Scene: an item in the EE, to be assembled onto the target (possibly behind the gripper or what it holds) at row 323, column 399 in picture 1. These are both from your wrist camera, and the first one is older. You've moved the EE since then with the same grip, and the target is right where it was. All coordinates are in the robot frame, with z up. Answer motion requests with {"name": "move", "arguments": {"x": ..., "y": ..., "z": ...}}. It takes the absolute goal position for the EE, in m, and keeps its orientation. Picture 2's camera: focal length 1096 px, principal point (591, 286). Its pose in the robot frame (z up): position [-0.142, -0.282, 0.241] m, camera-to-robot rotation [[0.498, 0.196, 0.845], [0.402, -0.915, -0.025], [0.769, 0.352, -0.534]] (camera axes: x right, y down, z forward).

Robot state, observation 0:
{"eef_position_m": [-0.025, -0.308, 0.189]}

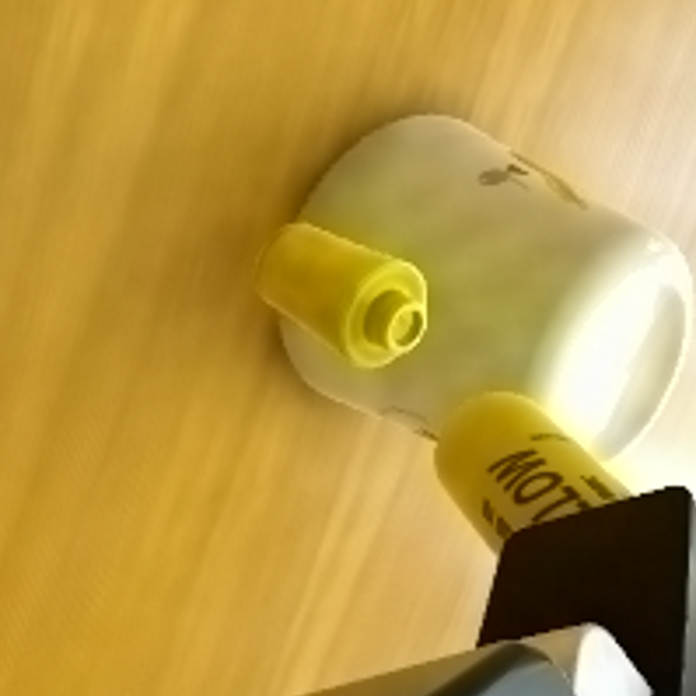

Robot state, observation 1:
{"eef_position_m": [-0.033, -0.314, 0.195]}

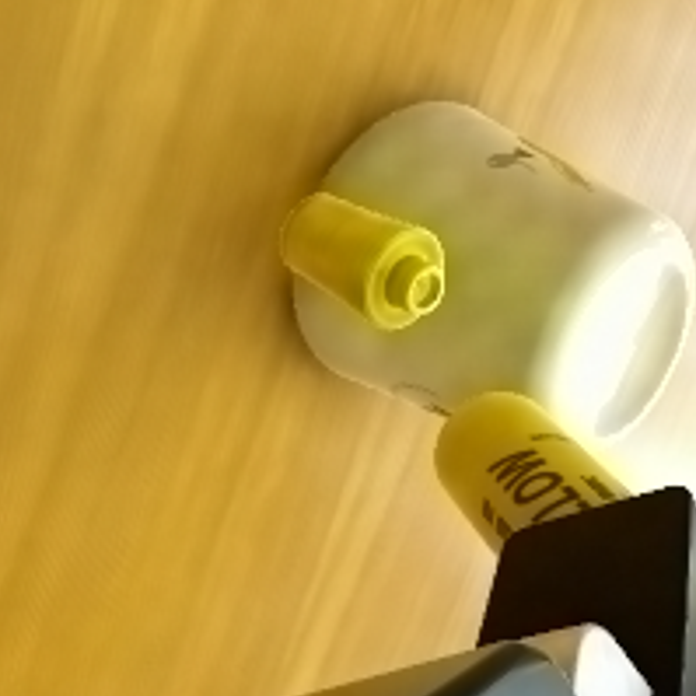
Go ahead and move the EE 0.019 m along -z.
{"name": "move", "arguments": {"x": -0.033, "y": -0.314, "z": 0.176}}
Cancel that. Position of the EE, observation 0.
[-0.025, -0.308, 0.189]
